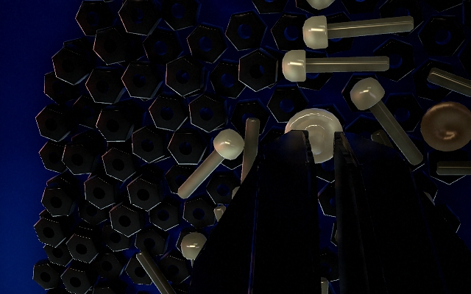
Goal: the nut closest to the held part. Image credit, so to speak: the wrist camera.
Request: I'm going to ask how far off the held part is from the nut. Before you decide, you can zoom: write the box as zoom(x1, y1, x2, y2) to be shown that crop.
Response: zoom(280, 70, 380, 170)
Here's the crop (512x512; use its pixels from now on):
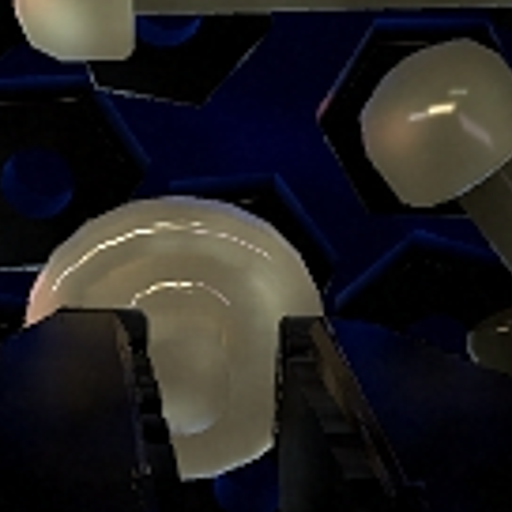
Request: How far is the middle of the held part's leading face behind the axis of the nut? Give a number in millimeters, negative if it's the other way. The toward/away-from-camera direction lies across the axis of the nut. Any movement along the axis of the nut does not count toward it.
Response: 1
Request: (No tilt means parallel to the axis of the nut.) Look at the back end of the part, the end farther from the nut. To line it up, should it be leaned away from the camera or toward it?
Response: Toward it
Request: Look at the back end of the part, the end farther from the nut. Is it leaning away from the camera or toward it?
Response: Away
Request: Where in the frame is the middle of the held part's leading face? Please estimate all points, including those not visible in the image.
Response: (172, 332)
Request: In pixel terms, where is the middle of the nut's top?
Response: (227, 284)
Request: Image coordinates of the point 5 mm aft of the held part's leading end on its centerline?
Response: (180, 390)
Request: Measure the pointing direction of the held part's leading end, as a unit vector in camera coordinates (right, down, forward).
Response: [0.06, -0.46, 0.89]
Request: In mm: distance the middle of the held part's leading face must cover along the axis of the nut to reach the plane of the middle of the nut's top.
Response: 5 mm
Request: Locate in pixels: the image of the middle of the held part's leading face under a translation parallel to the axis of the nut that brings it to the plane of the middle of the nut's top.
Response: (181, 299)
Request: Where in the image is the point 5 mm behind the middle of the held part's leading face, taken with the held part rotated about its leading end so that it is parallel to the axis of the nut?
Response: (161, 371)
